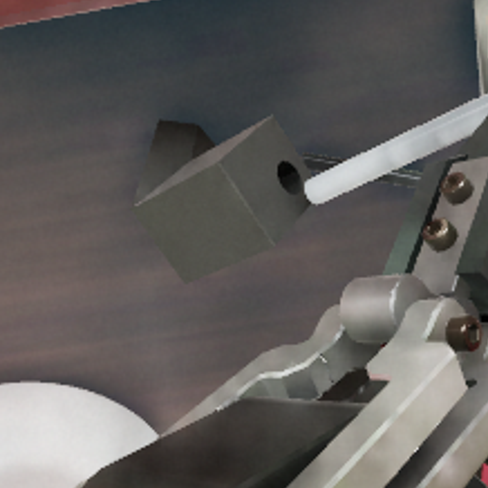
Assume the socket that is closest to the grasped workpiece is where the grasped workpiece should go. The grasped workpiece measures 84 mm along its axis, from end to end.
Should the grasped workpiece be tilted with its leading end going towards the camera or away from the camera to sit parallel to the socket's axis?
away
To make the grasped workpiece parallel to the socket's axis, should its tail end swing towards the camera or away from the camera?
towards
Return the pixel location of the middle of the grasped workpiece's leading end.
(311, 192)
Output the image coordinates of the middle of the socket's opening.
(289, 177)
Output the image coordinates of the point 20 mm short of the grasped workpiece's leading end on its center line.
(377, 162)
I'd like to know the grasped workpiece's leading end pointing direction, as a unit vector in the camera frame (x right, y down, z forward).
[-0.78, 0.32, 0.54]
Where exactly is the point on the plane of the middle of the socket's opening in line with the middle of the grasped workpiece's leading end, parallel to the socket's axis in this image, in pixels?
(300, 198)
